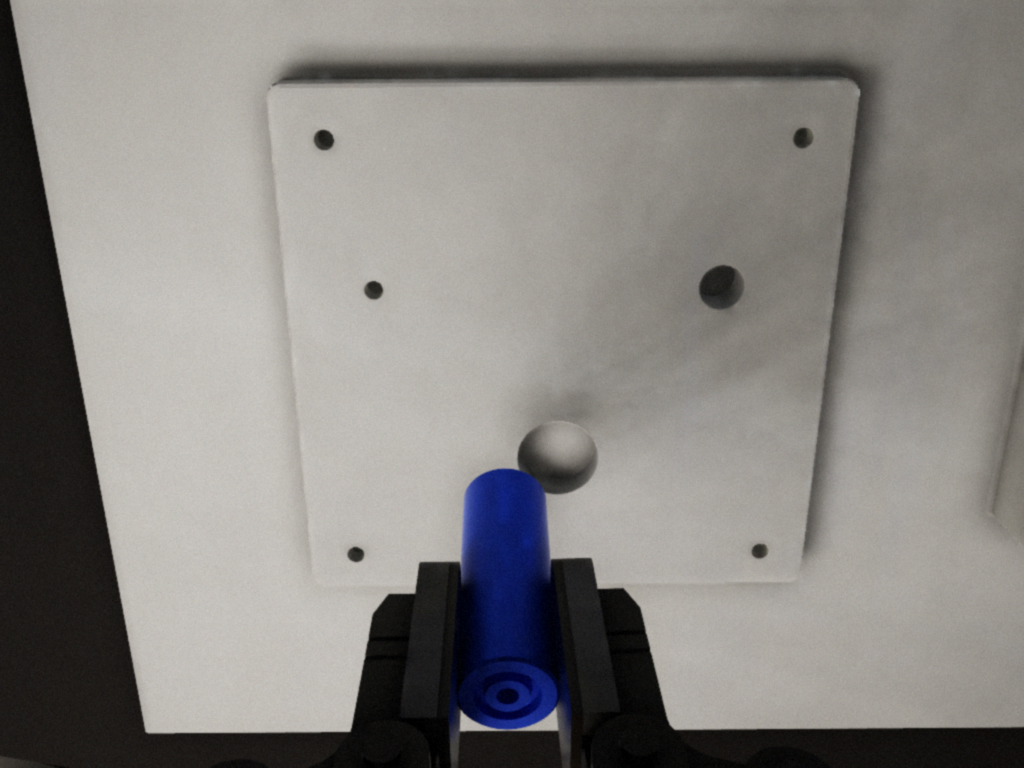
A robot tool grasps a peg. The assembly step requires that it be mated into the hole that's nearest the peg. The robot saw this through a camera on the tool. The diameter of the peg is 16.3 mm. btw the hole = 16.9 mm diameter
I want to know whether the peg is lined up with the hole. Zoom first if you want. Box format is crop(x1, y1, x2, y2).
crop(300, 338, 730, 768)
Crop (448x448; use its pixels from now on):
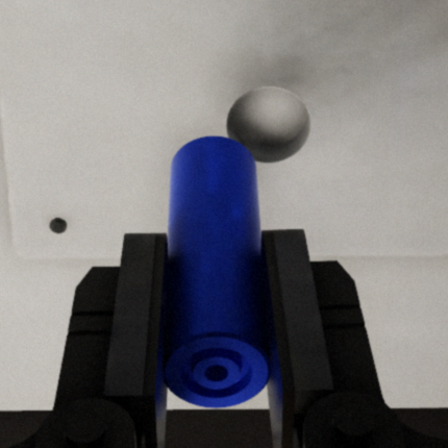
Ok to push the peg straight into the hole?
No. Swing the peg's tail end 9° toward the camera, pivoting on its leading end. Move the peg 11.4 mm right. Then guide it straight in.
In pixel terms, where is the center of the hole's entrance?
(268, 125)
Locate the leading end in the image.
(213, 169)
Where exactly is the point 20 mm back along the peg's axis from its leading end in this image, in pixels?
(214, 241)
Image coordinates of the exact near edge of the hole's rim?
(267, 86)
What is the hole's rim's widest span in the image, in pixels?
84 px
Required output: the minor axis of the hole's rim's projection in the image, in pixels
75 px
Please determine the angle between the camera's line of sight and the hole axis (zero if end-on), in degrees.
26°
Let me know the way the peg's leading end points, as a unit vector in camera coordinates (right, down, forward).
[-0.02, -0.52, 0.86]
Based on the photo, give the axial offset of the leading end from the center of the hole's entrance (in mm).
17.7 mm
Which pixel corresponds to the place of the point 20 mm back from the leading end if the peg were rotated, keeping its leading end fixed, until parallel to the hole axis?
(212, 225)
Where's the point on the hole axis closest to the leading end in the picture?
(273, 166)
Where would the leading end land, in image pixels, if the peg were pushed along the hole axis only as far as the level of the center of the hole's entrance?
(213, 127)
